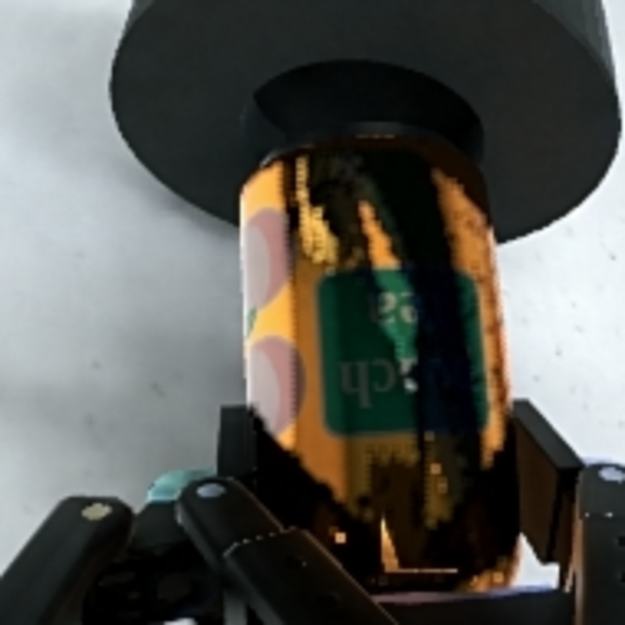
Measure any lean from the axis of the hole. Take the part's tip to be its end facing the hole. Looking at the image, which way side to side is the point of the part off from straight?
Left
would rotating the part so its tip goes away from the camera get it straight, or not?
yes
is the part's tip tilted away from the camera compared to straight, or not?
no
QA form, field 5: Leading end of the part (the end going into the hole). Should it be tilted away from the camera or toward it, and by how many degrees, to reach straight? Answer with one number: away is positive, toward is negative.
8°
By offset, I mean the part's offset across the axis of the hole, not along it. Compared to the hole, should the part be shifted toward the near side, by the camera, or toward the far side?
Toward the near side, 2.7 mm.
